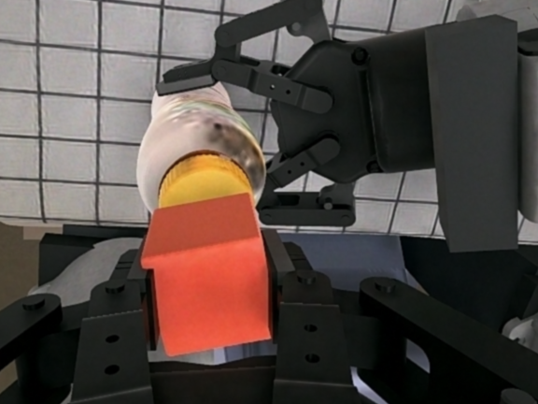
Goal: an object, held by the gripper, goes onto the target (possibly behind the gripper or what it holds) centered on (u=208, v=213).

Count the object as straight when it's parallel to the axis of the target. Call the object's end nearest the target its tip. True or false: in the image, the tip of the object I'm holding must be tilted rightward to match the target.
False

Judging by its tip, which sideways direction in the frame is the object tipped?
Right

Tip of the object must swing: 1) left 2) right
1

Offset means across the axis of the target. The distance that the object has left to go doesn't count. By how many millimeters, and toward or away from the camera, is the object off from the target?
5 mm away from the camera.
